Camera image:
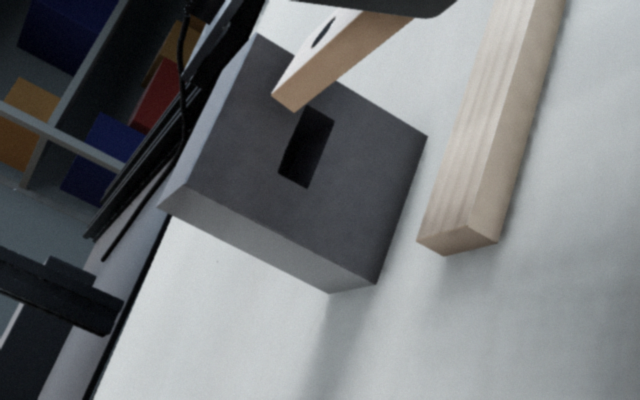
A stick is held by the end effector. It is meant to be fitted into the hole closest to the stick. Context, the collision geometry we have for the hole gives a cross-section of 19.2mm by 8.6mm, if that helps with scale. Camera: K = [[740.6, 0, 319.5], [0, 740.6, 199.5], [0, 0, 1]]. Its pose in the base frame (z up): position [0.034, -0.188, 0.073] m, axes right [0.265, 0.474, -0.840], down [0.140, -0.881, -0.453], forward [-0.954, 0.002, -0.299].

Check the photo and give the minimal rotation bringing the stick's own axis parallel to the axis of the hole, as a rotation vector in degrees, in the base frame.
[0, 0, -1]
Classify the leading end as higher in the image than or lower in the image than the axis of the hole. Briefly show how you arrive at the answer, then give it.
Leading end at (300, 75), hole at (306, 146)
Gap along the axis ≈ 13.5 mm
Pushed straight in, it lands at (277, 95)
Its miss has a component of 46.1 px toward the top of the picture
Scale that way ≈ 4.04 px/mm
Offset = 46.1 / 4.04 = 11.4 mm
So: Higher
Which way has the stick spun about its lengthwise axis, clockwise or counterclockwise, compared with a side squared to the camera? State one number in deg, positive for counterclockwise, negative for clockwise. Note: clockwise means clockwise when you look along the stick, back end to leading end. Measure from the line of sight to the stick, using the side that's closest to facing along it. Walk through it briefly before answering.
Across its leading end, its midline runs from (288, 66) to (312, 84)
Square to the camera, that would run from (290, 63) to (310, 86)
So it's rolled about 14° counterclockwise
So: +14
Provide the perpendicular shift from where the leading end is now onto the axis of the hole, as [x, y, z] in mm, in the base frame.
[2.9, -7.2, -11.3]
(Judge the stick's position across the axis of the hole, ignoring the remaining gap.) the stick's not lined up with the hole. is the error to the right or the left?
to the left
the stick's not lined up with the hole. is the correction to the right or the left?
to the right
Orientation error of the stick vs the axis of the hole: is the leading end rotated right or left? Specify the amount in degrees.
Left, 1°
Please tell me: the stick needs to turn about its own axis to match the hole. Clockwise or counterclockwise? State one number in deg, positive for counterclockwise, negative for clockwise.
+8
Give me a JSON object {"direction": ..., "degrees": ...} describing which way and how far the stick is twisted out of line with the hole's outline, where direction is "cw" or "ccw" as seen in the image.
{"direction": "cw", "degrees": 8}
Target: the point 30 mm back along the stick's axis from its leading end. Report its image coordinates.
(366, 16)
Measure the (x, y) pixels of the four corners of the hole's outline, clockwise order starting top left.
(305, 103), (335, 121), (307, 189), (276, 172)
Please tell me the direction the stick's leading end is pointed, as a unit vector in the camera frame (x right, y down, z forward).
[-0.43, 0.21, 0.88]
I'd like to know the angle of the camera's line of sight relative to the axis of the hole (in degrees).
29°
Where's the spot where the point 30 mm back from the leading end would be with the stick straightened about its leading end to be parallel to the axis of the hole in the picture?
(365, 18)
